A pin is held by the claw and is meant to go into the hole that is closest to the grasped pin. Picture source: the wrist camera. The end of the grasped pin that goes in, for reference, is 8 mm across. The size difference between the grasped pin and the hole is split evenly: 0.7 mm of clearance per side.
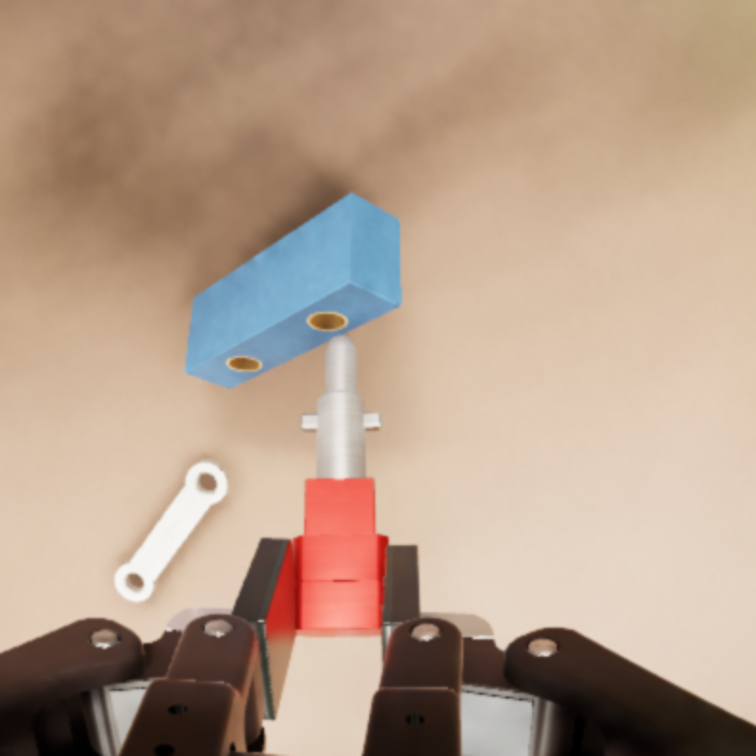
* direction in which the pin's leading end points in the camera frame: [-0.01, -0.82, 0.57]
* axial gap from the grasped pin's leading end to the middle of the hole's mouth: 0.53 cm
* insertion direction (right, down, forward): [0.00, -0.86, 0.51]
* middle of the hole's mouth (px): (327, 321)
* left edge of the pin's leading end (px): (328, 340)
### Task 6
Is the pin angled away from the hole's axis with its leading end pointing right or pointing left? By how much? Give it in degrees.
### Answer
left, 1°
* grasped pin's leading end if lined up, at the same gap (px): (326, 339)
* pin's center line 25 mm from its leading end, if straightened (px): (339, 429)
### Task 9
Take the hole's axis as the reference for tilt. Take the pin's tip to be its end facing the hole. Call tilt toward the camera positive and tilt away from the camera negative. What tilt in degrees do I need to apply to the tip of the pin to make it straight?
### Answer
+5°
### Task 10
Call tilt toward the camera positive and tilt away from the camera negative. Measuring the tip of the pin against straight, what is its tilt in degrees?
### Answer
-5°
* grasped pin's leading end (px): (341, 340)
